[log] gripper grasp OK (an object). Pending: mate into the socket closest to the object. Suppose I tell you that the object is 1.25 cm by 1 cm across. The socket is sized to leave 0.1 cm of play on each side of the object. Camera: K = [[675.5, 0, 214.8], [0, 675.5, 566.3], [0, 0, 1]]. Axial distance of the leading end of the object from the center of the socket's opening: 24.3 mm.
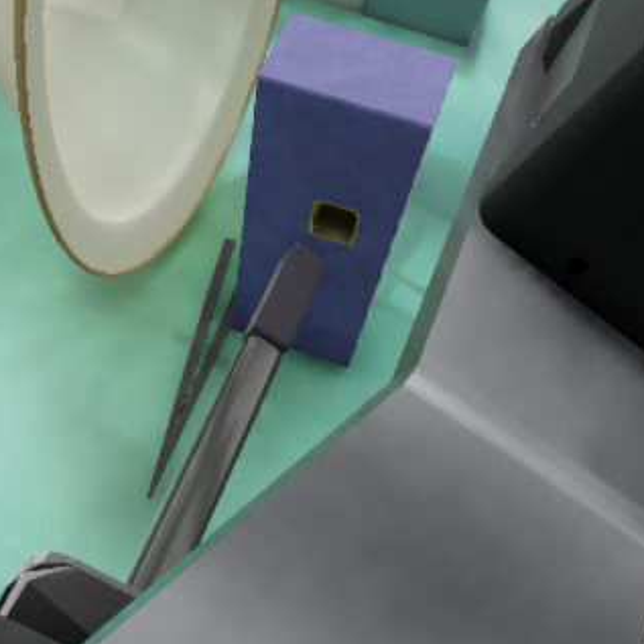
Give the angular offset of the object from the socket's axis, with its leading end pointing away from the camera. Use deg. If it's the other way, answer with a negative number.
1
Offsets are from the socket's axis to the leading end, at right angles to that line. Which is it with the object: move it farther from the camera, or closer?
Move it farther from the camera, 3.8 mm.
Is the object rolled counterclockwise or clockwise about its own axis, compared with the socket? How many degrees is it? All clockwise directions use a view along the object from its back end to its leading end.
Clockwise, 23°
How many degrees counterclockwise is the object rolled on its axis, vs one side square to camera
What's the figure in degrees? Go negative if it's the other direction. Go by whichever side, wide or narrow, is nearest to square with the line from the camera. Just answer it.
-13
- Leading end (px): x=305, y=260
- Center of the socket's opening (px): x=333, y=222
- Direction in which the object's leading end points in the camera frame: [0.37, -0.85, 0.38]
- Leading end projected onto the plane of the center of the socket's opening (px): x=327, y=209
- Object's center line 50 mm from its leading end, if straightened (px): x=252, y=380
